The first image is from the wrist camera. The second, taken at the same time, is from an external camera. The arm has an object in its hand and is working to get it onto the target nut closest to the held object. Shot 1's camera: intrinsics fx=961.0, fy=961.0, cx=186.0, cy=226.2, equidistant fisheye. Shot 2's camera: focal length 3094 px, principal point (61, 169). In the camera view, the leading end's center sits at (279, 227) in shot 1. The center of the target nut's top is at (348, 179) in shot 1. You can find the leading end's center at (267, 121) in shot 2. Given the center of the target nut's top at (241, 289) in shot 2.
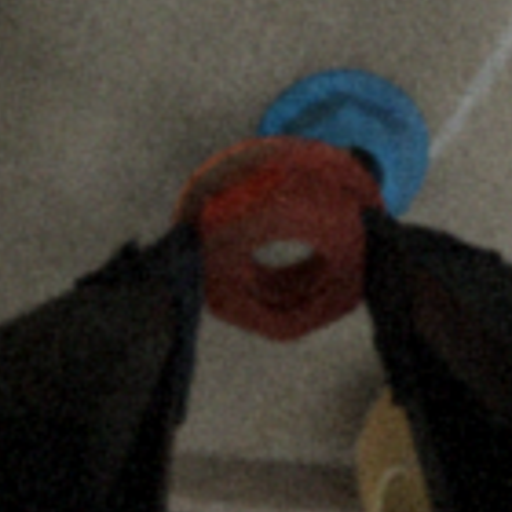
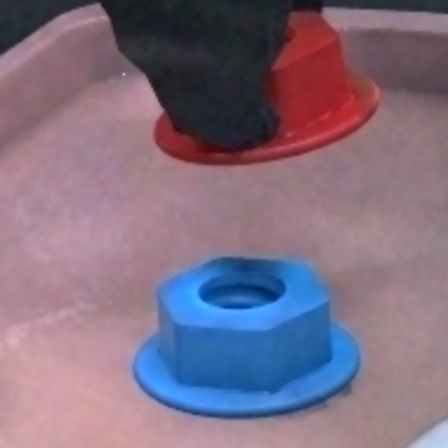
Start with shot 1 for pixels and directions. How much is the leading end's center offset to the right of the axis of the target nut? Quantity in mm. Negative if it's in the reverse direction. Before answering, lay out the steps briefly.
Leading end at (279, 227), target nut at (348, 179)
Gap along the axis ≈ 21.8 mm
Pushed straight on, it lands at (275, 173)
Its miss has a component of 71.0 px to the left
Scale that way ≈ 5.53 px/mm
Offset = 71.0 / 5.53 = 12.8 mm
Final answer: -12.8
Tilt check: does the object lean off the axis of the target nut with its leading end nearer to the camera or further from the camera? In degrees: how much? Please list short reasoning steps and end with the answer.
Leading end at (279, 227)
10 mm back along its center line: (283, 264)
If it were straight, that would be at (282, 257)
The difference has a component of 7.3 px further from the camera
At about 5.84 px/mm, that's 7.3 / 5.84 = 1.2 mm
Its tail end leans asin(1.2 / 10) = 7° that way, so its leading end points nearer to the camera
Final answer: 7° nearer
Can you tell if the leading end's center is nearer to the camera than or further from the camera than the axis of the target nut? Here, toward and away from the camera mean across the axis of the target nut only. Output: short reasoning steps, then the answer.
Shot 1: leading end at (279, 227), target nut at (348, 179)
Shot 2: leading end at (267, 121), target nut at (241, 289)
Let g be the gap along the axis, d the offset away from shot 1's camera, and s the offset to the right in shot 1
s ≈ -12.8 mm
In shot 1 it looks 4.7 mm out along the axis: 0.41 g + 0.91 d + 0.08 s = 4.7
In shot 2 it looks 24.9 mm out along the axis: 0.91 g + 0.06 d - 0.42 s = 24.9
Solving: g = 21.7 mm, d = -3.5 mm
Final answer: Nearer
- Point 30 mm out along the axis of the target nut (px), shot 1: (368, 258)
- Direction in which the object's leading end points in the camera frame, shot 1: [0.02, -0.55, 0.83]
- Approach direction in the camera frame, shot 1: [0.05, -0.44, 0.89]
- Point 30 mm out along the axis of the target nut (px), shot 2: (230, 103)
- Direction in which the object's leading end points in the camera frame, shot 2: [0.20, 0.91, 0.36]
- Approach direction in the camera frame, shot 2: [0.08, 0.92, 0.39]
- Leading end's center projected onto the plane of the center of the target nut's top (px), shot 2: (275, 253)
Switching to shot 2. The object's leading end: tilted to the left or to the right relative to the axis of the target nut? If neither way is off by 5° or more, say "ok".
Right
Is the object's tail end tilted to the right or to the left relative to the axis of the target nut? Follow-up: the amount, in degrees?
7° left
